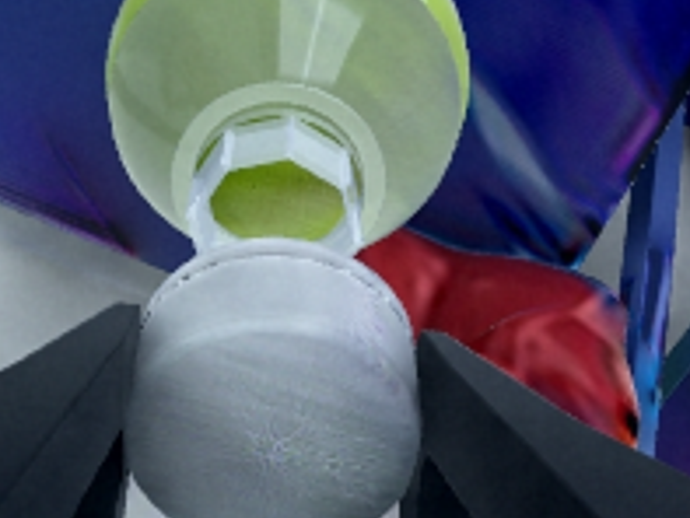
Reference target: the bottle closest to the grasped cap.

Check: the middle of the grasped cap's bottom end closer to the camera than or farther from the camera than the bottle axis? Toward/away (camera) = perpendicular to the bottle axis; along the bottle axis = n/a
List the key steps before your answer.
Leading end at (275, 359), bottle at (275, 230)
Gap along the axis ≈ 34.3 mm
Pushed straight on, it lands at (281, 216)
Its miss has a component of 13.7 px closer to the camera
Scale that way ≈ 6.45 px/mm
Offset = 13.7 / 6.45 = 2.1 mm
Answer: Closer

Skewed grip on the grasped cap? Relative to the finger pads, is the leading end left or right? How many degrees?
Right, 1°

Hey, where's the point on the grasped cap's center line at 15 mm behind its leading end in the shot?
(271, 445)

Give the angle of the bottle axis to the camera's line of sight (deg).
28°

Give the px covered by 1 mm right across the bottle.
7.3

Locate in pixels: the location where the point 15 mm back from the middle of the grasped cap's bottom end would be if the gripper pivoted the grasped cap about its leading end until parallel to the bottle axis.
(272, 444)
